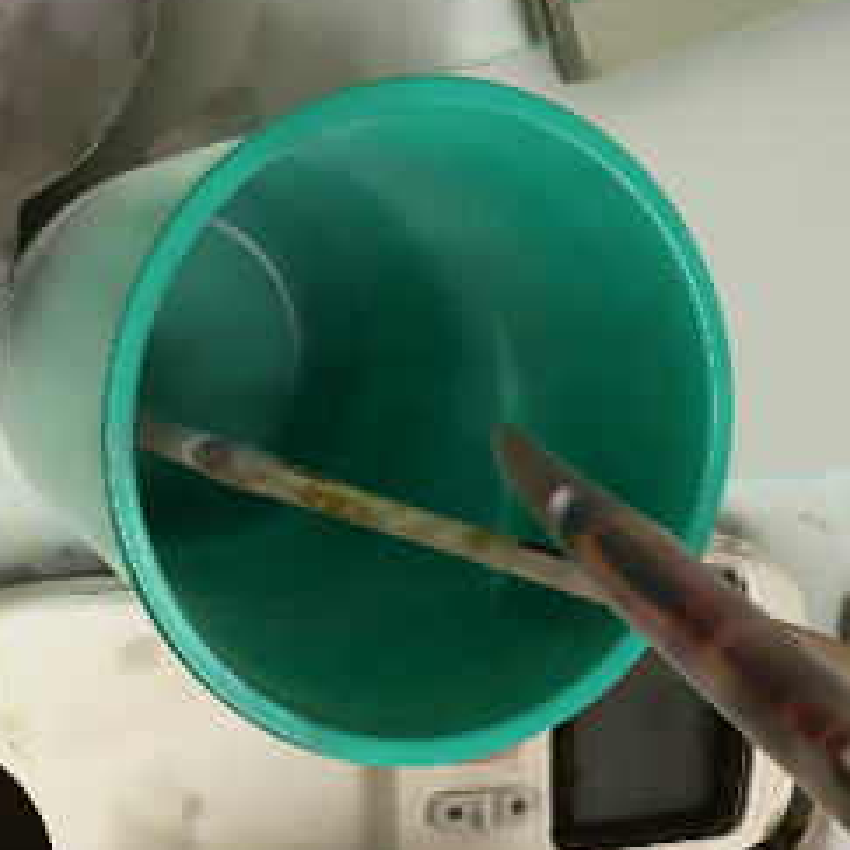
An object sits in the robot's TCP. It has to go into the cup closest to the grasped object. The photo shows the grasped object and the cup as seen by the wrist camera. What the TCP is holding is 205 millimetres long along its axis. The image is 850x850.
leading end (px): (497, 443)
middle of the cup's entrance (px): (430, 425)
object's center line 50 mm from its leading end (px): (606, 539)
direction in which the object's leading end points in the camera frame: [-0.09, -0.16, 0.98]
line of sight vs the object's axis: 16.4°
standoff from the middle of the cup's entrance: 18 mm
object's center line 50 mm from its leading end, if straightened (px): (701, 496)
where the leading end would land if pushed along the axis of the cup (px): (441, 428)
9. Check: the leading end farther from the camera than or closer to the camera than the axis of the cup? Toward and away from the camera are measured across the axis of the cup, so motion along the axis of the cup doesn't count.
farther
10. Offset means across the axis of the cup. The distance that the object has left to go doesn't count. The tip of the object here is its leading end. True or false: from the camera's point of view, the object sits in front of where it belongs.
False
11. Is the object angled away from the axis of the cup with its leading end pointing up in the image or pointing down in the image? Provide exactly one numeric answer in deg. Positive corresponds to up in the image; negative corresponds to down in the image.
7.4
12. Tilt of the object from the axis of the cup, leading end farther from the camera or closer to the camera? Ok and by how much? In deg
farther, 9.6°
